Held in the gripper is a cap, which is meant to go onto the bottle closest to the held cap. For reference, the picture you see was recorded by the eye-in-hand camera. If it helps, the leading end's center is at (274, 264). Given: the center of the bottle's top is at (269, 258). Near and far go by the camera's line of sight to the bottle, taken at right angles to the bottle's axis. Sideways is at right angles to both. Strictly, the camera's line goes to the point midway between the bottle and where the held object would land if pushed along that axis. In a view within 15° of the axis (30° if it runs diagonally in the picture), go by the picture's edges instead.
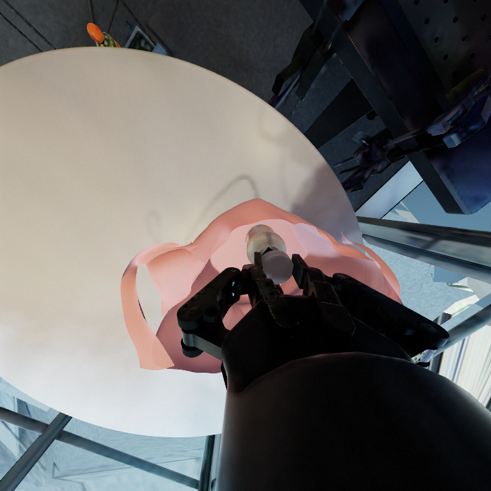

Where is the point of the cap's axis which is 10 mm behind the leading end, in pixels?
(276, 269)

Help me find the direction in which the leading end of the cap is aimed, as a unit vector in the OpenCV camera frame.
[-0.03, -0.42, 0.91]

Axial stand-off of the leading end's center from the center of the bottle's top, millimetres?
Unclear from this far: about 5 to 24 mm. A closer look would help.

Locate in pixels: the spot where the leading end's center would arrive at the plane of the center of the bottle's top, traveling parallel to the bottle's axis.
(272, 262)

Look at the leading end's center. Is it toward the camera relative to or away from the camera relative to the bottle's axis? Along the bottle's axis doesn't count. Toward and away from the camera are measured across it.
Away

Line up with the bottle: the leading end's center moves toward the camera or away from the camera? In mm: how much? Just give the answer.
Toward, 6 mm

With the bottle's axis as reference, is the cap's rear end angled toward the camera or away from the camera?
Away

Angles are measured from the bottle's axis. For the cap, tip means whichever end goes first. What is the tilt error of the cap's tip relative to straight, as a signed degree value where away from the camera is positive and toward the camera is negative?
-7°
